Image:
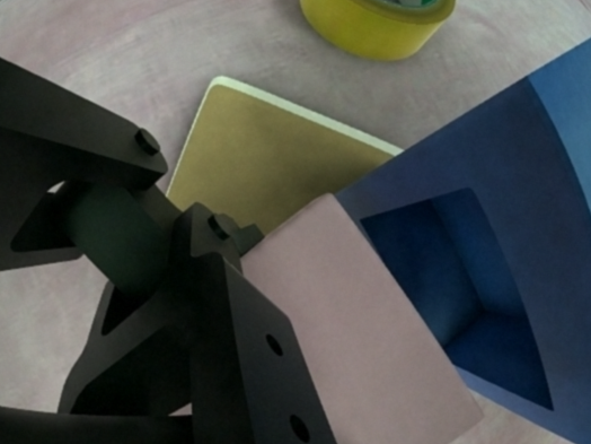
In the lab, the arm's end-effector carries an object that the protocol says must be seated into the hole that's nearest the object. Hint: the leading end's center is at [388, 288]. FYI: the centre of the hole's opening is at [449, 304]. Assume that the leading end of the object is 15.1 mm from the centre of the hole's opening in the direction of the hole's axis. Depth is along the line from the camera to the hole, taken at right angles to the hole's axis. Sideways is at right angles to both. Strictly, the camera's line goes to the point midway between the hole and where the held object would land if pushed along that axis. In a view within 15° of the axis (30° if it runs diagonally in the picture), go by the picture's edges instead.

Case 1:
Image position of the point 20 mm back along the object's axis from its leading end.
[335, 328]
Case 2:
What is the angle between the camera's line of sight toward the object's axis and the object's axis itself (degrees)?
87°
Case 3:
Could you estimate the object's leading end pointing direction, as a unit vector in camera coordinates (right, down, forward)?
[0.79, -0.61, -0.06]
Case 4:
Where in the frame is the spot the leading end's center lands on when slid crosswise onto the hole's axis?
[415, 333]
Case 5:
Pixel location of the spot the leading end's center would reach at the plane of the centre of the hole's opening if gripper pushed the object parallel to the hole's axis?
[424, 260]
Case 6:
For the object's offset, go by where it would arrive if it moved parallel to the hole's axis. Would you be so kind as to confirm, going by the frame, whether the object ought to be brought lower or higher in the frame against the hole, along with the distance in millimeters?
Lower, 16.2 mm
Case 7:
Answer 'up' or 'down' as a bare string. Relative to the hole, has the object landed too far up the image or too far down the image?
up
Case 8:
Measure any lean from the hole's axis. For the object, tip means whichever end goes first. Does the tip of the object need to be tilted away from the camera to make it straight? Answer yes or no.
yes
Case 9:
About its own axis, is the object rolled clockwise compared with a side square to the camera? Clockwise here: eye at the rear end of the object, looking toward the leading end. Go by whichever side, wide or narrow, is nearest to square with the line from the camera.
Yes
